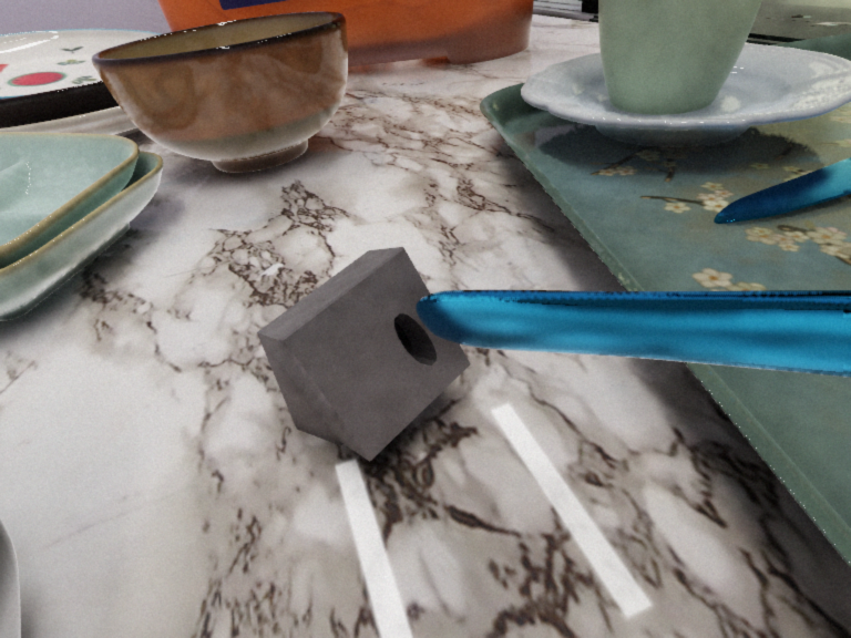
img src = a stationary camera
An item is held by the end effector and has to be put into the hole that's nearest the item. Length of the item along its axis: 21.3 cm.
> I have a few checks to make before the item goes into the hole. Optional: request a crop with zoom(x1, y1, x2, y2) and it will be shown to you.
zoom(300, 150, 600, 450)
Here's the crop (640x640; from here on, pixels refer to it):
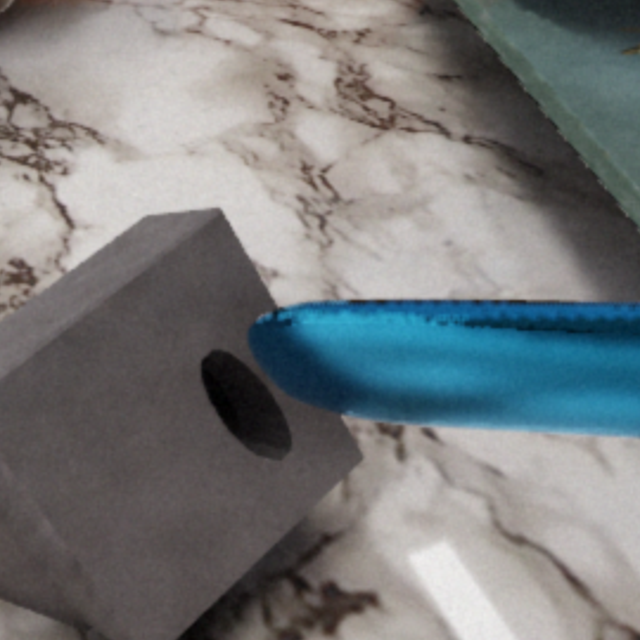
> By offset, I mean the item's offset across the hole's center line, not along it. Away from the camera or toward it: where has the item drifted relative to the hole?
Toward it
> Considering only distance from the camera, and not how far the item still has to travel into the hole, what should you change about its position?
Move it farther from the camera
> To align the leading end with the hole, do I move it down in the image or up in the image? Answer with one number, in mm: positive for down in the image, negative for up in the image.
4.7
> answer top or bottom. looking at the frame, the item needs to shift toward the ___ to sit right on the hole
bottom
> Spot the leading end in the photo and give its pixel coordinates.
[262, 359]
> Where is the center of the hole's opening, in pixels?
[247, 407]
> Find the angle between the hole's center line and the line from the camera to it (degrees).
32°
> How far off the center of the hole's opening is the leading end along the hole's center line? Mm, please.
15.0 mm
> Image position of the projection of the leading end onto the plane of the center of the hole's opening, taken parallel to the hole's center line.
[180, 349]
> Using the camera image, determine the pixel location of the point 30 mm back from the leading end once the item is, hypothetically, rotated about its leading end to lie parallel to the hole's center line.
[520, 390]
